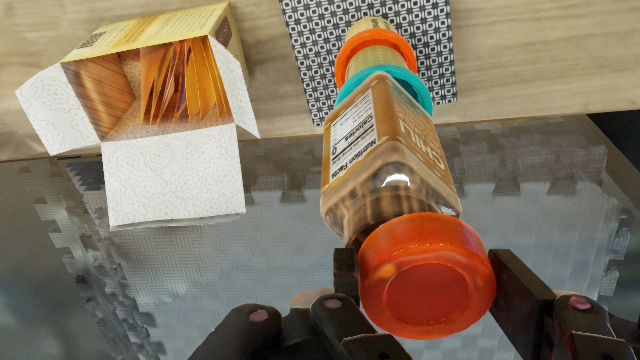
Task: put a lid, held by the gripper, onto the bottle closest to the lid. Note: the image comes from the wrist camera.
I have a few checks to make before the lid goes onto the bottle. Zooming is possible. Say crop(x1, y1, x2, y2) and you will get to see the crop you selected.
crop(320, 120, 560, 360)
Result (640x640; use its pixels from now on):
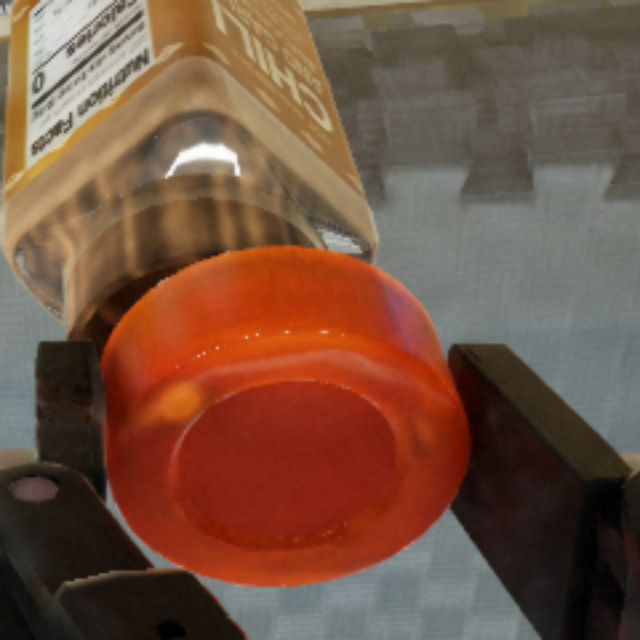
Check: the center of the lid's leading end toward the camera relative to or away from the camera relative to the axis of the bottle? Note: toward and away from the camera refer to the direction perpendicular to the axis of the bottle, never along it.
away
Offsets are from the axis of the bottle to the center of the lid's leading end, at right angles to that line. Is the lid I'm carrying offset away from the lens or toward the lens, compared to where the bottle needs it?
It's offset away from the lens.
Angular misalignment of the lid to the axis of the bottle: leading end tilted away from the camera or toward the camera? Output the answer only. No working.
away
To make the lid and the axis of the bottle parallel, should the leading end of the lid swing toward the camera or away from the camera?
toward
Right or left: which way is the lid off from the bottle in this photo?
It's off to the right.
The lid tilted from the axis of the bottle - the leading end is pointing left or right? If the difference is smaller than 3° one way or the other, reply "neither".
neither
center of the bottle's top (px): (204, 363)
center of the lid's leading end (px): (267, 382)
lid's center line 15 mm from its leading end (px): (287, 467)
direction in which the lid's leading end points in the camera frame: [0.01, -0.54, 0.84]
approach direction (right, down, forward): [0.03, -0.56, 0.82]
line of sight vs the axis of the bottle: 44°
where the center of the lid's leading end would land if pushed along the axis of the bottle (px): (264, 370)
